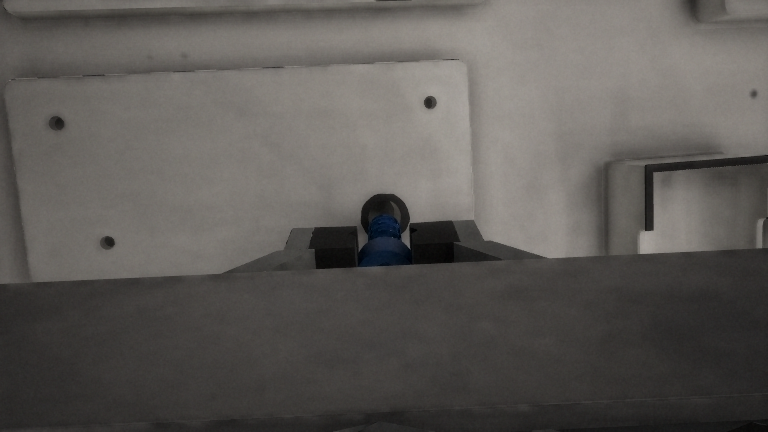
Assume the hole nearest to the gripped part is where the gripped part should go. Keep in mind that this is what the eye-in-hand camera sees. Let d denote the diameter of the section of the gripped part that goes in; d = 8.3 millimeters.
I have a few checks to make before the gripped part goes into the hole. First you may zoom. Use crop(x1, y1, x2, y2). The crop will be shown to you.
crop(350, 180, 450, 280)
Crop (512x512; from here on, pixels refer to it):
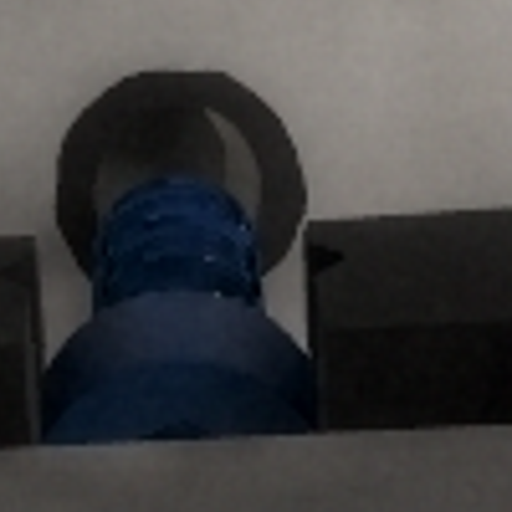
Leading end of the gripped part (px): [175, 249]
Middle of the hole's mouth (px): [179, 191]
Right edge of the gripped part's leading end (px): [258, 252]
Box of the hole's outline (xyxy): [94, 105, 264, 276]
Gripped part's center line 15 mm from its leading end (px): [176, 368]
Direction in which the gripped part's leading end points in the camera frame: [0.00, -0.34, 0.94]
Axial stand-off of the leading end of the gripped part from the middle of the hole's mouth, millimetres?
Unclear when looking along the axis: roughly 0 to 8 mm. A side view would settle it.
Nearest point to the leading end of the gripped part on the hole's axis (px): [192, 199]
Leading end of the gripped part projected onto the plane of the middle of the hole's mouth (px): [163, 239]
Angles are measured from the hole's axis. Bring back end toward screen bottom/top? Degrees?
Toward screen top, 13°
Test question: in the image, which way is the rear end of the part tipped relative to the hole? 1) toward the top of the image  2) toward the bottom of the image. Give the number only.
2
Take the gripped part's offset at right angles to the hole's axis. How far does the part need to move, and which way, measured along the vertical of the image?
2 mm toward the top
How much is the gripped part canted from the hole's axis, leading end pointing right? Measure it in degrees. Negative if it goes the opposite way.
10
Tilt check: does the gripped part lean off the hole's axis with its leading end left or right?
Right
